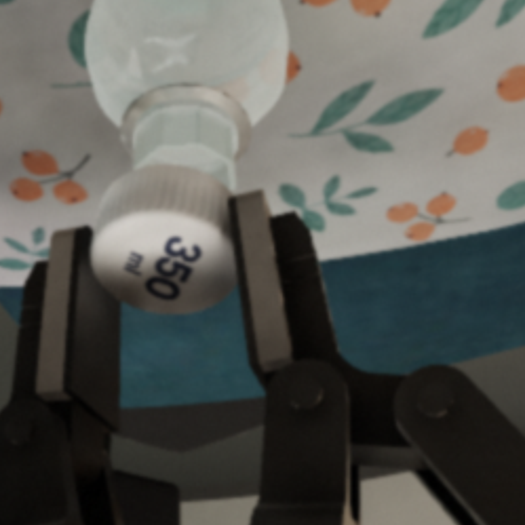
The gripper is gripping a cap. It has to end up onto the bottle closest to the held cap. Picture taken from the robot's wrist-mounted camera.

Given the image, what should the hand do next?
Tilt the cap's rear end 4 deg right and 10 deg farther from the camera, pivoting on its leading end. Shift the cap 0.30 cm right and 0.65 cm farther from the camera. Then slide it straight on.
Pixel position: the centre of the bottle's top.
x=185, y=178
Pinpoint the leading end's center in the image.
x=170, y=219
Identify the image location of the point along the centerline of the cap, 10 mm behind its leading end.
x=166, y=253
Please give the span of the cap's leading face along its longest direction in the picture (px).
143
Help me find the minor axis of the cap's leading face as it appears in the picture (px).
103
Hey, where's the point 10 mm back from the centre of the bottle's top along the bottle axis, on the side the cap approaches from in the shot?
x=185, y=212
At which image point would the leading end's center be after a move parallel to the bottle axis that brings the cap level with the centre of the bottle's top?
x=172, y=159
